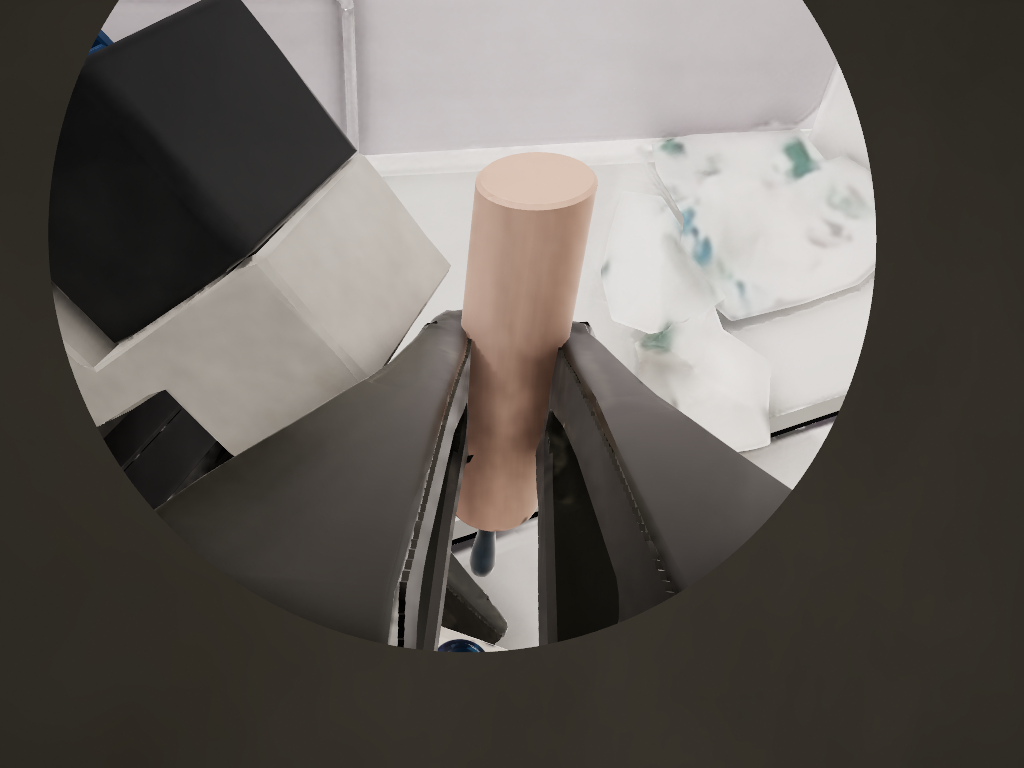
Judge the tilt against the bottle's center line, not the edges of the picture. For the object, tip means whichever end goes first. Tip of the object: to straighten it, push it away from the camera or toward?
Toward

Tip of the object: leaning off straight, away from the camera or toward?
Away

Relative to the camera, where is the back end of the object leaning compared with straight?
Toward the camera

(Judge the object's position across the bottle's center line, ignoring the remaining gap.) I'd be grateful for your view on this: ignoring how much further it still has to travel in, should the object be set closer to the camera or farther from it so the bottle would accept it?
closer

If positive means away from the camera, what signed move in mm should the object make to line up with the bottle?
-12.5 mm

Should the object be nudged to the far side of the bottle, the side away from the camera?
No

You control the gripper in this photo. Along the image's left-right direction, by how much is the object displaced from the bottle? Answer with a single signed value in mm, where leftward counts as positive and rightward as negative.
-1.4 mm
